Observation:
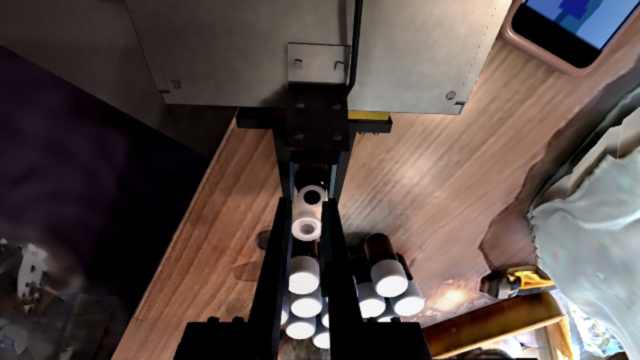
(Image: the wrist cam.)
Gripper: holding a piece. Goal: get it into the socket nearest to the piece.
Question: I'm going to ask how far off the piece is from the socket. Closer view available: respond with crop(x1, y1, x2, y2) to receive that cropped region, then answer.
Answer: crop(260, 160, 360, 260)
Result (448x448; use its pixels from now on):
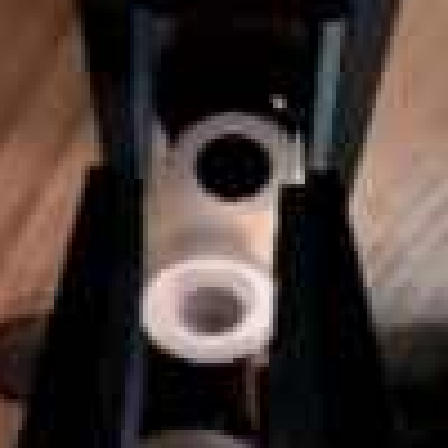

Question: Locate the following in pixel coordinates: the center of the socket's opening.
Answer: [233, 168]

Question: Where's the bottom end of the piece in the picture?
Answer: [211, 245]

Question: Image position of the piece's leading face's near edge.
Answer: [211, 214]

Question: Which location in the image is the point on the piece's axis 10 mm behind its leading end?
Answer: [210, 298]

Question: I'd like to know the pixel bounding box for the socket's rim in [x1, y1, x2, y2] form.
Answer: [196, 136, 270, 198]

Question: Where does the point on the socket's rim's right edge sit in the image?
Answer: [270, 167]

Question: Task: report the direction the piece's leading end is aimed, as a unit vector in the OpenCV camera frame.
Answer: [-0.03, -0.53, 0.85]

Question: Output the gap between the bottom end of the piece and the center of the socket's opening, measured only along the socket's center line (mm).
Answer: 22.3 mm

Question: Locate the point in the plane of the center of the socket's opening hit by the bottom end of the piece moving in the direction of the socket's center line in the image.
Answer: [212, 153]

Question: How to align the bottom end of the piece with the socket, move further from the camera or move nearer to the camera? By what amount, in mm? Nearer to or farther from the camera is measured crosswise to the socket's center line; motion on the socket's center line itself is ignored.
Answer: further, 2.5 mm

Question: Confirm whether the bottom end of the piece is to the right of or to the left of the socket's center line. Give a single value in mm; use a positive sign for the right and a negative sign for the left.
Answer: -3.0

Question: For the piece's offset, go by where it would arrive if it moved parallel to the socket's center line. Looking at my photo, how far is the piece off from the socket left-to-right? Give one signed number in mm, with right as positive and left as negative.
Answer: -3.0 mm

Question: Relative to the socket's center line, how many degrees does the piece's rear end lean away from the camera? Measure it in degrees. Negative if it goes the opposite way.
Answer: +4

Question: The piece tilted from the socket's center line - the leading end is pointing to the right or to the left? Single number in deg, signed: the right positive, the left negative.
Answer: +1

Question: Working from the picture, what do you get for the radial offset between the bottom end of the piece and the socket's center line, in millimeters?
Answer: 3.9 mm
